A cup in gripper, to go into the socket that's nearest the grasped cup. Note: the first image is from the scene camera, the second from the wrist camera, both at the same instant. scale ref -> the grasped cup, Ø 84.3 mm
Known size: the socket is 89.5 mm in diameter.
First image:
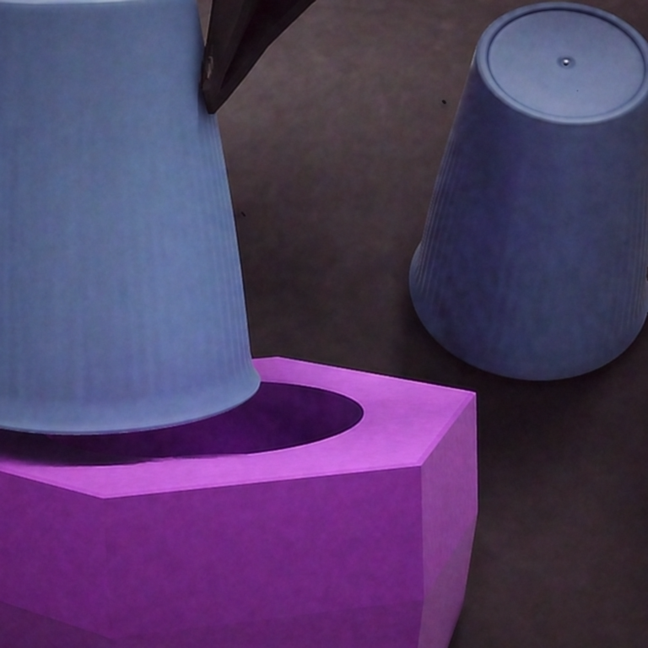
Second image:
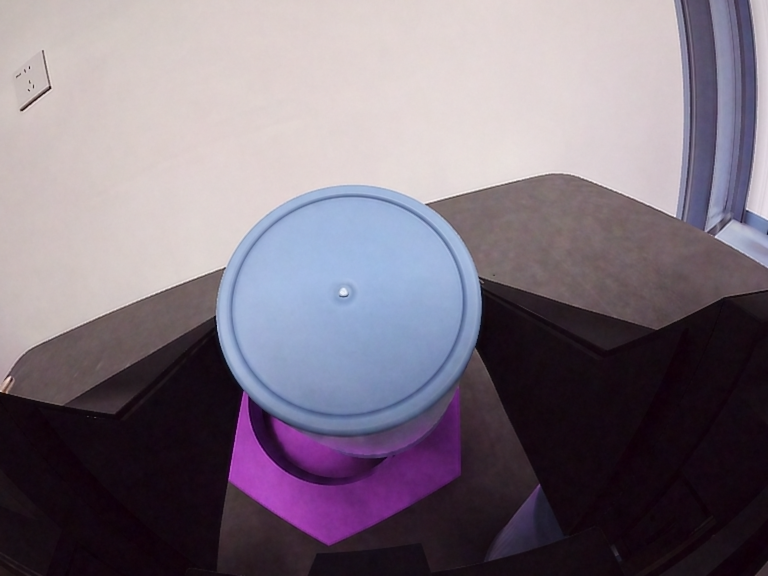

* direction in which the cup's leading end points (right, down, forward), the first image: [0.02, 0.97, 0.24]
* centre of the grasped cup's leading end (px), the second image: x=369, y=373
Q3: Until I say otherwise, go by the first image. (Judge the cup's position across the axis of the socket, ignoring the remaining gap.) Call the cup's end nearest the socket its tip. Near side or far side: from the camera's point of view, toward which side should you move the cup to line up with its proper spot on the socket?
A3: Far side
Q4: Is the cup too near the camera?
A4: Yes
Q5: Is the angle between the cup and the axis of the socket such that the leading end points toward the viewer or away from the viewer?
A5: away
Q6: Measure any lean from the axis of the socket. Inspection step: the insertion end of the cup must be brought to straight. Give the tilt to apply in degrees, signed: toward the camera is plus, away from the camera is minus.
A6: 2.9°
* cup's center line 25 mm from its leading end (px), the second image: x=366, y=365
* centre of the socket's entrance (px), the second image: x=327, y=403
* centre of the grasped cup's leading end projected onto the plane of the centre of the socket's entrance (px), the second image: x=370, y=375
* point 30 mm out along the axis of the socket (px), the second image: x=317, y=401
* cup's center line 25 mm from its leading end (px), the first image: x=101, y=301
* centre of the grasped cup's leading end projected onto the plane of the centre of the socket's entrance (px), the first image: x=107, y=426
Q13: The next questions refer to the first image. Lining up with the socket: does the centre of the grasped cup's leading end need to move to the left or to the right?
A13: right
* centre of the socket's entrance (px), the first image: x=202, y=416
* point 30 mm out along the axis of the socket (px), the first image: x=198, y=310
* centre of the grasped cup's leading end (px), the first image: x=105, y=390
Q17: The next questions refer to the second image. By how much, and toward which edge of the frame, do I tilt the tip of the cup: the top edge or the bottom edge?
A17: 2.7° toward the top edge
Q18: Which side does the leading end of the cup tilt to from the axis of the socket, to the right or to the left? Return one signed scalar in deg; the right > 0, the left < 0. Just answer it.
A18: 1.1
